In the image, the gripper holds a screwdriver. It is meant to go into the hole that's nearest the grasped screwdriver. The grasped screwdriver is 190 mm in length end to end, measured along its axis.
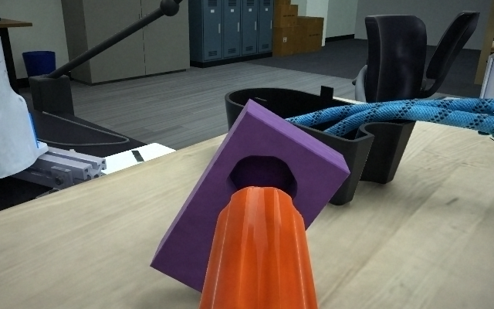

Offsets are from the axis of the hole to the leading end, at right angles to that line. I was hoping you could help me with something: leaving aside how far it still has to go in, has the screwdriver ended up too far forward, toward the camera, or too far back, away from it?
forward
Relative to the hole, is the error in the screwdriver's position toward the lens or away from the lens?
Toward the lens
